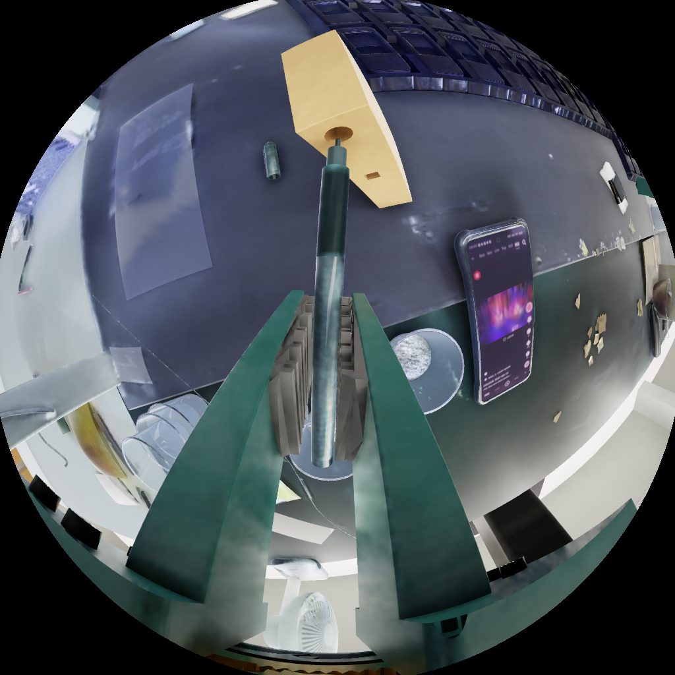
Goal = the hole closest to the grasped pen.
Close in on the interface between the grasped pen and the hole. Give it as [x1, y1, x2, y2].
[290, 90, 410, 210]
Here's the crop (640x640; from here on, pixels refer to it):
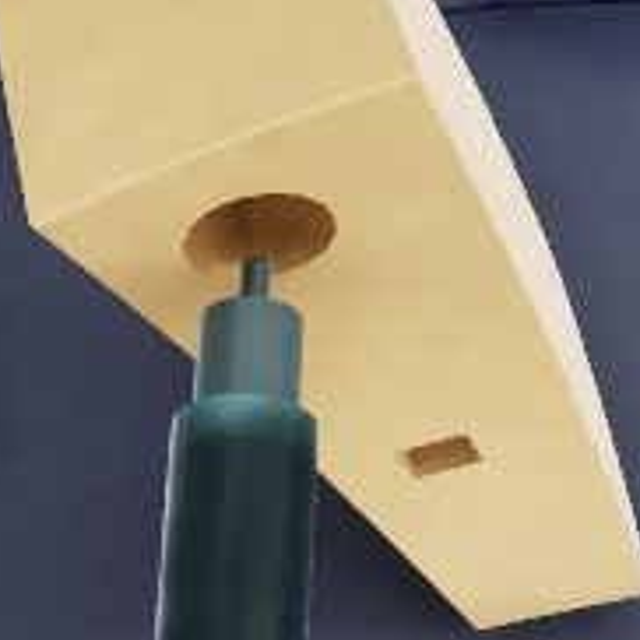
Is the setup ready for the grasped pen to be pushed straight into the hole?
Not yet. Swing the grasped pen's back end 14° right, pivoting on its leading end. Shift the grasped pen 0.6 mm right and 1.9 mm to the near side. Then push it straight in.
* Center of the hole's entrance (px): (260, 237)
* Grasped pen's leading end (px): (256, 258)
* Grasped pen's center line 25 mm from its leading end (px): (235, 577)
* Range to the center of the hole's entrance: 9.3 cm
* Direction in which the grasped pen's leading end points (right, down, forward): [0.05, -0.97, -0.22]
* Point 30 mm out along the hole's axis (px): (355, 625)
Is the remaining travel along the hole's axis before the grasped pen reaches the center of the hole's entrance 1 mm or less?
Yes
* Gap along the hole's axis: 0.4 mm
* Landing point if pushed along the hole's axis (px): (255, 254)
